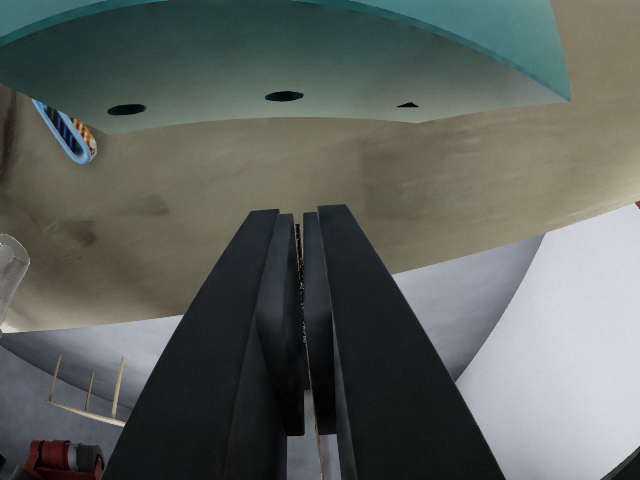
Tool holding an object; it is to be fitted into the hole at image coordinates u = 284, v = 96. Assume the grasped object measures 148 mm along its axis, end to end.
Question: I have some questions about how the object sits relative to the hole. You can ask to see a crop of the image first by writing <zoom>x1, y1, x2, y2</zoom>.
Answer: <zoom>140, 40, 430, 330</zoom>
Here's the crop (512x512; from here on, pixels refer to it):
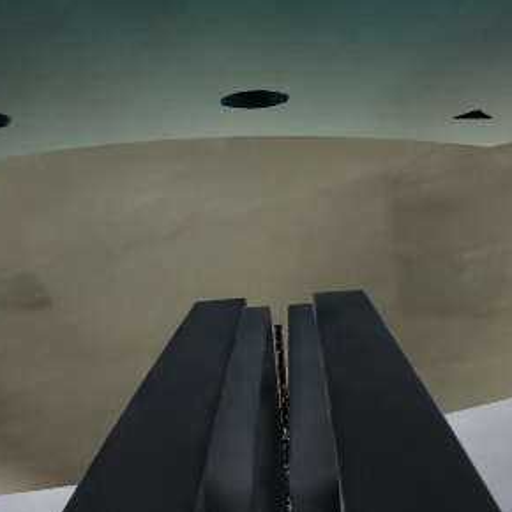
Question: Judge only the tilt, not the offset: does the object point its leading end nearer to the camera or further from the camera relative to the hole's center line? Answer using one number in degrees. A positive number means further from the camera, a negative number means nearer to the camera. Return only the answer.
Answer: 3
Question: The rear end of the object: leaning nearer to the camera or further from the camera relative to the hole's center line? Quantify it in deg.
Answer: nearer, 3°
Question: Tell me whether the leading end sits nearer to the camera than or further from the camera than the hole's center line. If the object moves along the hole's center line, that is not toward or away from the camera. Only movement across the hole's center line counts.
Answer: further
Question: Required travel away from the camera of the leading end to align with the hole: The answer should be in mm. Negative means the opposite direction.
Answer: -11.8
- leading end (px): (278, 323)
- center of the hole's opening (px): (254, 100)
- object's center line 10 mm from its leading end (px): (284, 397)
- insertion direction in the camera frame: [-0.06, -0.97, -0.23]
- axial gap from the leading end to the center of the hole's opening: 26.3 mm
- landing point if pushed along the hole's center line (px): (264, 123)
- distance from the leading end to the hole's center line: 11.8 mm
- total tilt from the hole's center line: 3°
